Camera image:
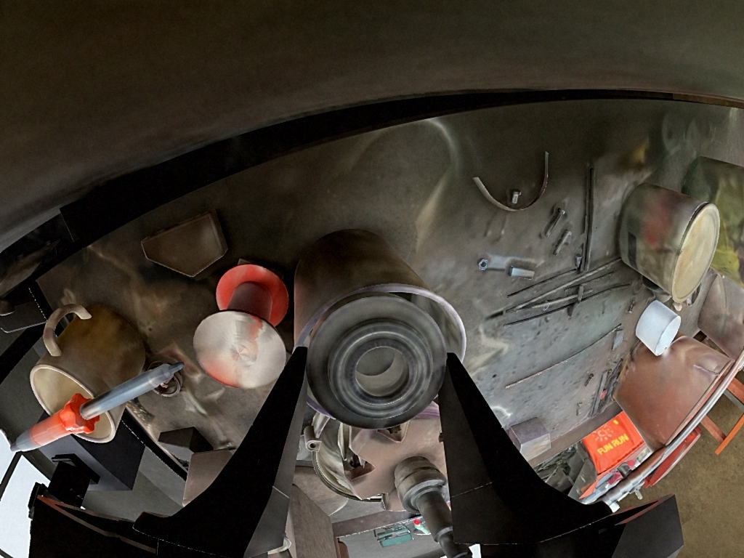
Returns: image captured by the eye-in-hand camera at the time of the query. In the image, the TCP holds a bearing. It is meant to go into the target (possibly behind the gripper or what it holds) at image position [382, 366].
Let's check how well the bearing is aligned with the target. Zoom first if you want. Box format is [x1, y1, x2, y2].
[60, 60, 520, 520]
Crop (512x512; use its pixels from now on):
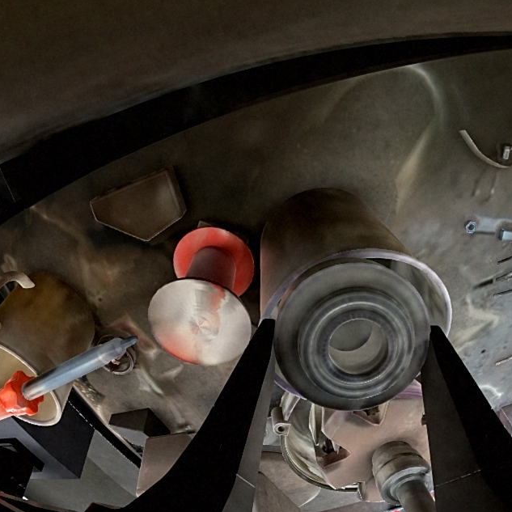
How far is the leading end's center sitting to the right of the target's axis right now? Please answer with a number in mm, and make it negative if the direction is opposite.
-2
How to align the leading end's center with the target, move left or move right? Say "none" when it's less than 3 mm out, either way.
none
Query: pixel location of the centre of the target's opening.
x=358, y=340
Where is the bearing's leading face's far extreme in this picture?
x=370, y=386
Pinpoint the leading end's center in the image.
x=347, y=327
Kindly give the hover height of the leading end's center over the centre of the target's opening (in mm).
20
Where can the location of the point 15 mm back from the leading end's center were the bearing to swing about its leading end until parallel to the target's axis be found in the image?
x=357, y=356
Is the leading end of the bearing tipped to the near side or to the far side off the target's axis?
far side
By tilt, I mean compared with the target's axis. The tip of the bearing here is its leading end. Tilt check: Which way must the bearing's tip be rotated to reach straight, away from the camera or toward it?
The tip must be rotated 22° toward the camera.
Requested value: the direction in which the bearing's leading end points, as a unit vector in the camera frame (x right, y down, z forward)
[-0.14, -0.05, 0.99]
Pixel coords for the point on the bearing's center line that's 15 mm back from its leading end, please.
x=354, y=341
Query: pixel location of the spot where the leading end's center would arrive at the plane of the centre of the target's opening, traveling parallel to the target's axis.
x=337, y=296
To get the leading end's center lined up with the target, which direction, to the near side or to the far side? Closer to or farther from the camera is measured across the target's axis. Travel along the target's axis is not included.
far side
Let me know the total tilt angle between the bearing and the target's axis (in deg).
22
